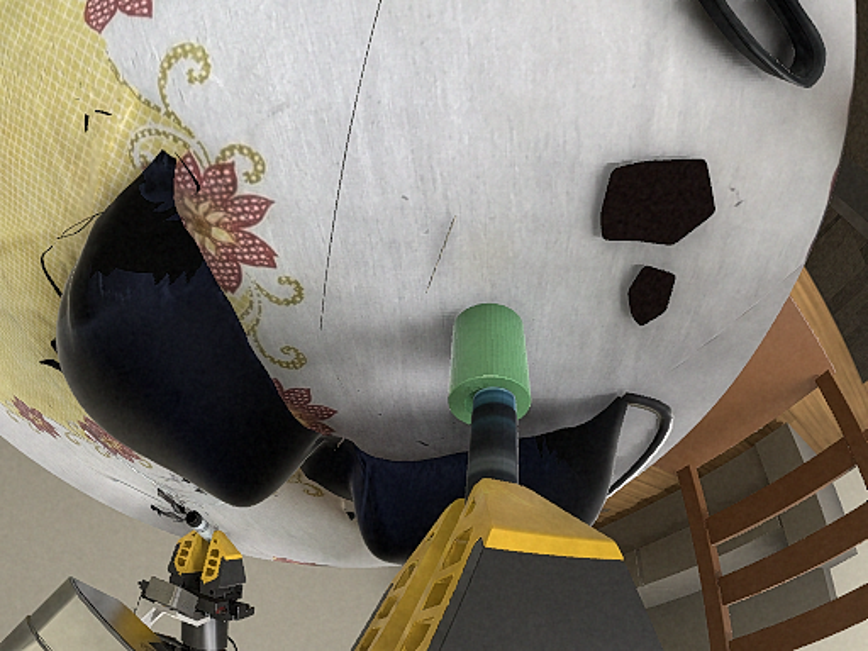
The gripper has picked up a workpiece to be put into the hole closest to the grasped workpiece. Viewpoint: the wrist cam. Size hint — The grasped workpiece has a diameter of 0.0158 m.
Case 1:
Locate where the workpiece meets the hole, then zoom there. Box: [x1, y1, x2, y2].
[420, 340, 590, 510]
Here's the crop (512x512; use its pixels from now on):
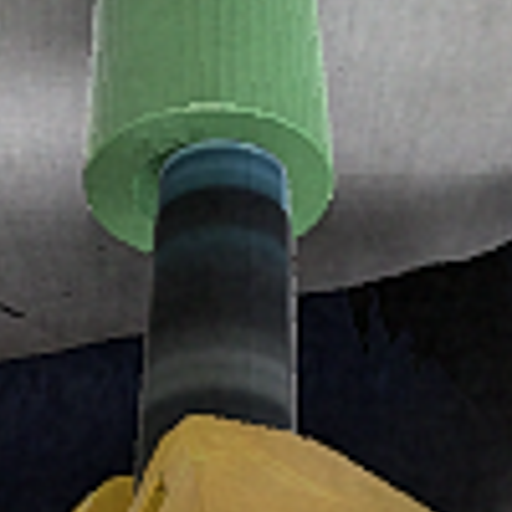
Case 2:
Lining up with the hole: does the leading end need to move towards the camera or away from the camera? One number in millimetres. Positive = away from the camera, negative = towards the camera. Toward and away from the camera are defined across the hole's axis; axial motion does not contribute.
4.9
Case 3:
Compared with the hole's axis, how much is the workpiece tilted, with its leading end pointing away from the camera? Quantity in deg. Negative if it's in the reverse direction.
-1
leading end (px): (223, 179)
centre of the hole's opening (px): (208, 191)
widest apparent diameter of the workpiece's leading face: 129 px
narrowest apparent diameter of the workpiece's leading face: 79 px
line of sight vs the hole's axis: 52°
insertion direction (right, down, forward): [0.08, -0.67, 0.74]
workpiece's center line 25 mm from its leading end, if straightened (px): (225, 367)
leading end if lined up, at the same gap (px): (208, 205)
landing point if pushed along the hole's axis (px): (223, 164)
